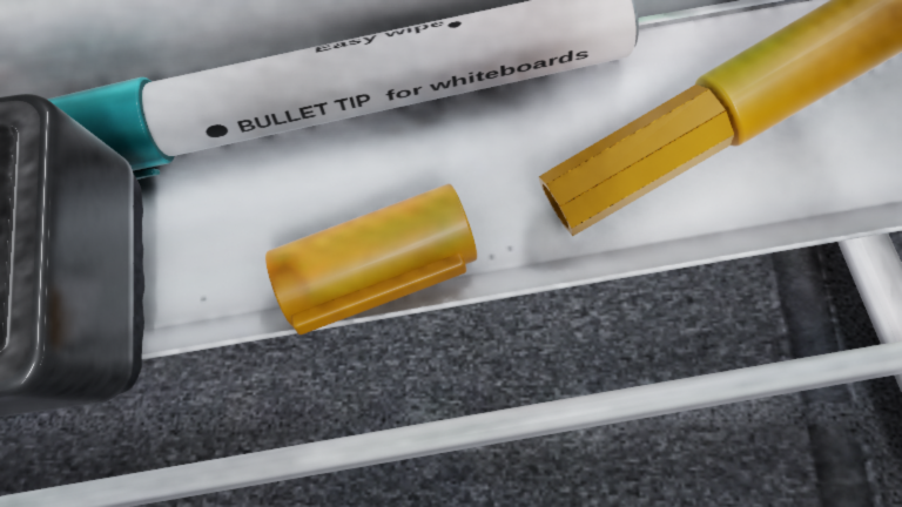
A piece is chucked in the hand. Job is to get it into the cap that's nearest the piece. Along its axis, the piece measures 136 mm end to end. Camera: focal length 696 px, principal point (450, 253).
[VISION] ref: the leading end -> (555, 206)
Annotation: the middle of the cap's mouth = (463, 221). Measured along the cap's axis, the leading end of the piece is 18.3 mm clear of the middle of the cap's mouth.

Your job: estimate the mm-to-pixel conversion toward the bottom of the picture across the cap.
5.0
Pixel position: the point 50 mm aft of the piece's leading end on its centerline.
(778, 76)
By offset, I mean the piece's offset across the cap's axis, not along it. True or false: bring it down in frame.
False
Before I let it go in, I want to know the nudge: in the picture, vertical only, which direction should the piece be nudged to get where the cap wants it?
Up
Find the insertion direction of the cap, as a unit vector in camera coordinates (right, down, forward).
[-0.94, 0.34, -0.08]
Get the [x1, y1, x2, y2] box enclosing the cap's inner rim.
[450, 186, 476, 256]
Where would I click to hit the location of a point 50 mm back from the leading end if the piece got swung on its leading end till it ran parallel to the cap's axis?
(781, 125)
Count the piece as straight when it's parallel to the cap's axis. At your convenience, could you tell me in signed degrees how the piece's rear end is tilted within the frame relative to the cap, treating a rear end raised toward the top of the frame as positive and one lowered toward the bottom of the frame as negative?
+11°
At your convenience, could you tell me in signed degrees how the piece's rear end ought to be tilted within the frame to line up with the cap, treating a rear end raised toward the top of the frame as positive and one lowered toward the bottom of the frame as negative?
-11°
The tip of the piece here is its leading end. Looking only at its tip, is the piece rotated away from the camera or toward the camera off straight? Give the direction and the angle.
Away from the camera, 8°
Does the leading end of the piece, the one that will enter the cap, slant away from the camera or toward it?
away
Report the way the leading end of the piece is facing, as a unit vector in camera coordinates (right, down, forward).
[-0.86, 0.50, 0.06]
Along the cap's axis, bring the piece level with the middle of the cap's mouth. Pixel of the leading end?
(469, 237)
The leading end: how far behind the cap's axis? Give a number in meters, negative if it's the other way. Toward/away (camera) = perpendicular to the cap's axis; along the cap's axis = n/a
-0.001
